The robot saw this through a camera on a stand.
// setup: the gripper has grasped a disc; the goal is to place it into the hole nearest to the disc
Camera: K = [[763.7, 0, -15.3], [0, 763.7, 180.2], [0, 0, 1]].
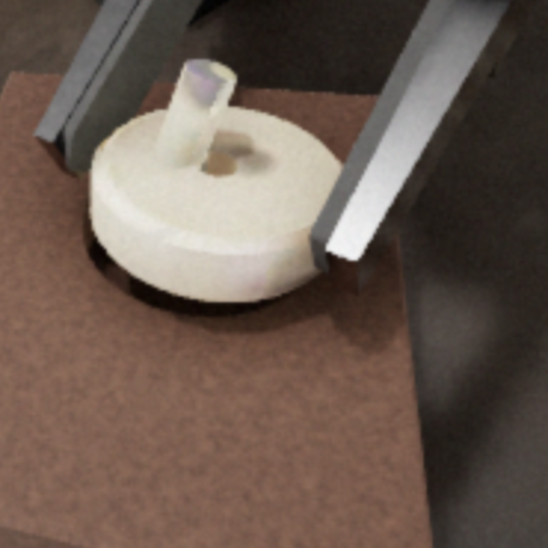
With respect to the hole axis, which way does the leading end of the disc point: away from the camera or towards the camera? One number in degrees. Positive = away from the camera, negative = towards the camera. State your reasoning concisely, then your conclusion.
If it were straight, the disc would be seen about 45° from end-on
It's seen about 51° from end-on
Its back end leans 51 - 45 = 6° away from the camera, so its leading end points towards the camera
Answer: -6
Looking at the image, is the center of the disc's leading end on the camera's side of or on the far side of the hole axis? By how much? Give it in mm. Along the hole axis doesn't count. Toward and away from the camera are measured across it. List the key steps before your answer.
Leading end at (209, 221), hole at (197, 224)
Gap along the axis ≈ 5.2 mm
Pushed straight in, it lands at (207, 242)
Its miss has a component of 16.7 px towards the camera
Scale that way ≈ 3.98 px/mm
Offset = 16.7 / 3.98 = 4.2 mm
Answer: Camera's side, 4.2 mm
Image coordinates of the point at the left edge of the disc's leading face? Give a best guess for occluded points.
(92, 208)
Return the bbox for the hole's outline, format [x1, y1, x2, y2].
[82, 150, 320, 316]
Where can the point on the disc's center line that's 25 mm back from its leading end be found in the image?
(225, 96)
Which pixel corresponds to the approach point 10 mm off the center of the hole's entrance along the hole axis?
(200, 184)
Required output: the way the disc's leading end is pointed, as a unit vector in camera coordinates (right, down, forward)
[0.07, 0.81, 0.59]
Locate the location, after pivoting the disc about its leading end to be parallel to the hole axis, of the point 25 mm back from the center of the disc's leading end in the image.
(220, 106)
